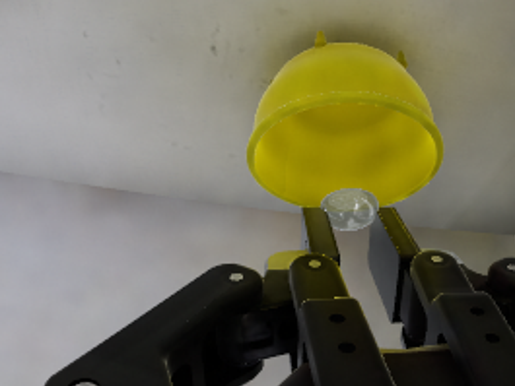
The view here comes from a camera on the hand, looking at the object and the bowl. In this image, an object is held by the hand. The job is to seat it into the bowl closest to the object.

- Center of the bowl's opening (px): (345, 164)
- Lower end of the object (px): (348, 199)
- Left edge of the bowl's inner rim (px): (254, 167)
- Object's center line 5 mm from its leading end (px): (350, 213)
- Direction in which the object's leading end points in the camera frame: [-0.02, -0.83, 0.55]
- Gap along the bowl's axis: 2.9 mm
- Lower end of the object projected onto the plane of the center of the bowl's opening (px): (348, 191)
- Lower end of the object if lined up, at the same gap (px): (345, 172)

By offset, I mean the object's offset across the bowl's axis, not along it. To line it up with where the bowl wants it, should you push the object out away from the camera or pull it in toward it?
Pull in

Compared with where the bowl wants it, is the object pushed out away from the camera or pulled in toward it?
Pushed out

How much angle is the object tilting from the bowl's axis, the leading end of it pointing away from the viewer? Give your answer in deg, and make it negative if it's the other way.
-1

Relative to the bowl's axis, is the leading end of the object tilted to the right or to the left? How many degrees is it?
3° left
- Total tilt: 3°
